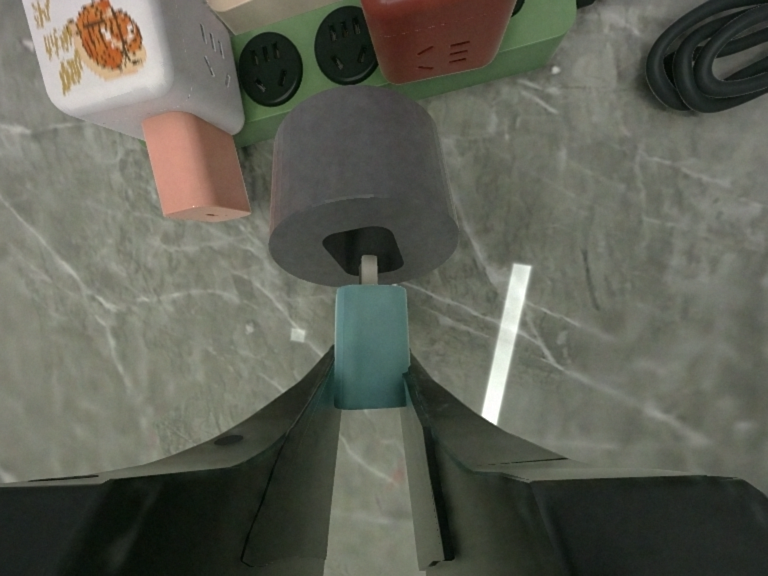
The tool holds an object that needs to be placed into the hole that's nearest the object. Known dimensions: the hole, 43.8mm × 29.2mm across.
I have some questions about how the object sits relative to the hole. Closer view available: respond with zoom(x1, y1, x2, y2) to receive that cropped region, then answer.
zoom(260, 120, 500, 360)
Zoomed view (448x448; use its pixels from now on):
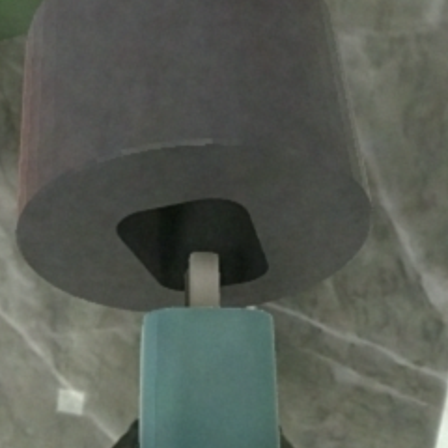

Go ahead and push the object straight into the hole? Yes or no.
No. Swing the object's rear end 3° right and 8° toward the camera, pivoting on its leading end. Roll it 22° counterclockwise, as seen from its rear end. Then push it straight in.

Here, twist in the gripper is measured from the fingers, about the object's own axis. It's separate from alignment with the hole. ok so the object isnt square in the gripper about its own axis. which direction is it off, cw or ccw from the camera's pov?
cw

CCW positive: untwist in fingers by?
+8°

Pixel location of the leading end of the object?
[200, 261]

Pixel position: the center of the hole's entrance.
[199, 251]

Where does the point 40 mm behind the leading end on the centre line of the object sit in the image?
[202, 436]

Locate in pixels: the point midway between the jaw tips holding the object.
[197, 407]

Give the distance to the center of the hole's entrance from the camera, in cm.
13.8 cm

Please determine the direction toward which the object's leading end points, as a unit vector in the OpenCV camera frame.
[-0.02, -0.97, 0.23]

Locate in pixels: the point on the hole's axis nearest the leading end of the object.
[199, 262]

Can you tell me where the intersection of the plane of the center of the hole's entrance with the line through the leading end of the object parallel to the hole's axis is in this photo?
[199, 251]
